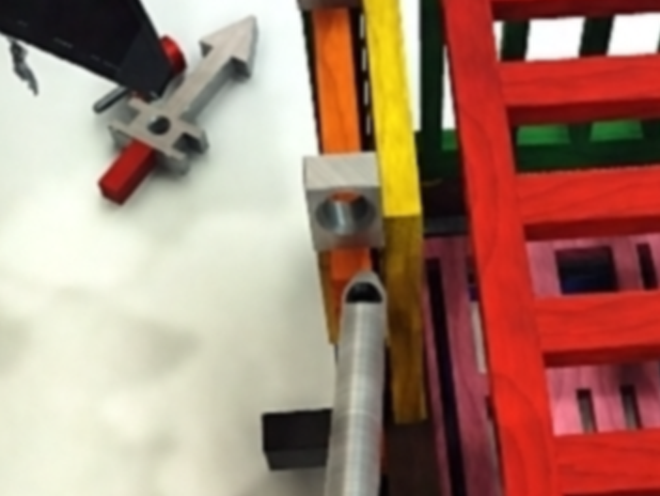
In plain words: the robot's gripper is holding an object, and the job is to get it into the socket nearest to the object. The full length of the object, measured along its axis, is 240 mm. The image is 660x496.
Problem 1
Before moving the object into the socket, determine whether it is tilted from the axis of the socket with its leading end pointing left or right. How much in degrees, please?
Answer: right, 5°
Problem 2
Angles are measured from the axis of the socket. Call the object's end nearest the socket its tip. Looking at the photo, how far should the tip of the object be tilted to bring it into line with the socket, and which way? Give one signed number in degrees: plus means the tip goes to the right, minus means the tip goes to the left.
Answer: -5°
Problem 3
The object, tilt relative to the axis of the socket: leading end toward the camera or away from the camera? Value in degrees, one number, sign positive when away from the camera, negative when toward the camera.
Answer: +20
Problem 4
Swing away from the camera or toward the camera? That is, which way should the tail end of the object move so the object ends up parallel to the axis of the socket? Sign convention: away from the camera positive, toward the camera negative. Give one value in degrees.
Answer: +20
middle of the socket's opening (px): [345, 213]
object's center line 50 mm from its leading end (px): [353, 464]
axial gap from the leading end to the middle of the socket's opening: 15.3 mm
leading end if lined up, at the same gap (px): [350, 280]
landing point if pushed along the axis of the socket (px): [360, 212]
